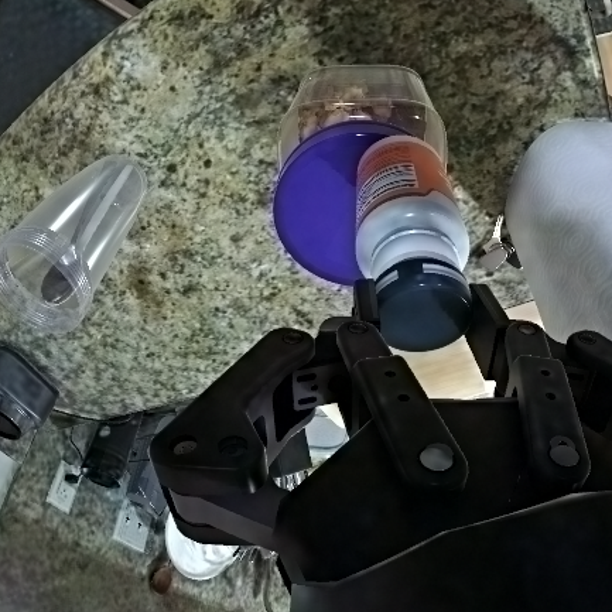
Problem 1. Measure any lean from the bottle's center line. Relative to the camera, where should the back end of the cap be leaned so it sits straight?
Toward the camera
